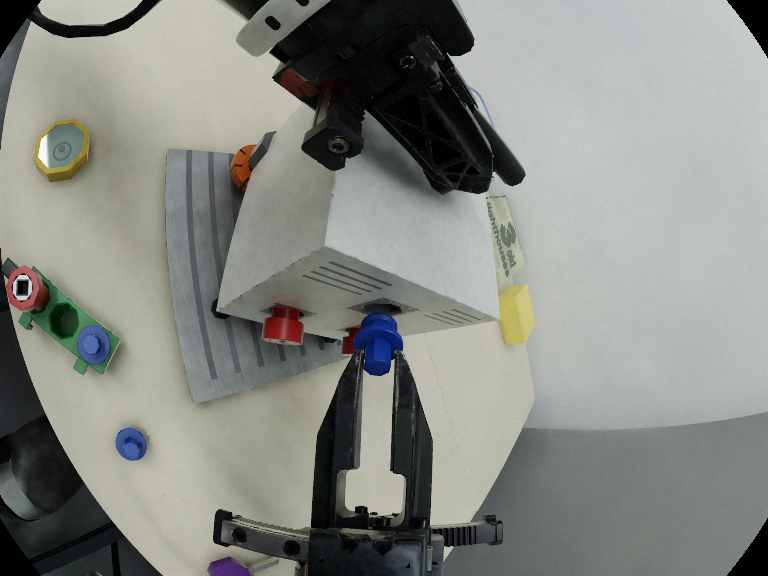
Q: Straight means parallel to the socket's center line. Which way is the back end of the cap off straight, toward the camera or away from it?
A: Toward the camera, by 34°.
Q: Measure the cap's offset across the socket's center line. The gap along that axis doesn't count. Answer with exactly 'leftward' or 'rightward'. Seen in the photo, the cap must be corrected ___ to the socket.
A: rightward
